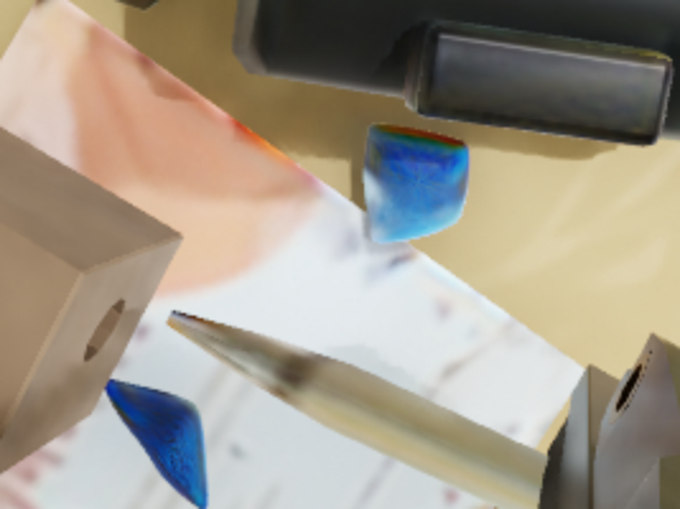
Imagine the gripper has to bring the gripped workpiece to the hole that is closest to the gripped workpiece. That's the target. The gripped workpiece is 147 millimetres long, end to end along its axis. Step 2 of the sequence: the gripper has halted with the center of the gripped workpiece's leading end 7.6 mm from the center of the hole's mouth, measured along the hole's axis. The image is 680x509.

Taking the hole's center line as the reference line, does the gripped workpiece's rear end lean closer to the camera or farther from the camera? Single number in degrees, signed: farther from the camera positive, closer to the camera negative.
+12.2
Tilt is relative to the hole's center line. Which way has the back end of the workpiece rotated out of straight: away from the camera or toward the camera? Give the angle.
Away from the camera, 12.2°
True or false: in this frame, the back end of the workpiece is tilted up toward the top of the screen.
True
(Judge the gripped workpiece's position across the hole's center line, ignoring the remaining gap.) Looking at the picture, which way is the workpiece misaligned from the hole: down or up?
Up
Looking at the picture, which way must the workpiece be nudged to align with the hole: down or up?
Down
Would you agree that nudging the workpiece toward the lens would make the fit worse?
Yes
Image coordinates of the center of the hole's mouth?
(104, 329)
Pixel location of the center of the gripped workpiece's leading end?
(169, 316)
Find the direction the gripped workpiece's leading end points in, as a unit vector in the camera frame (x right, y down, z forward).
[-0.90, -0.43, -0.02]
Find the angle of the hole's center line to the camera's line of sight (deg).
77.4°
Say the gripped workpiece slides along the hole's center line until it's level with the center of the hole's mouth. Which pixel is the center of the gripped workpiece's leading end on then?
(116, 284)
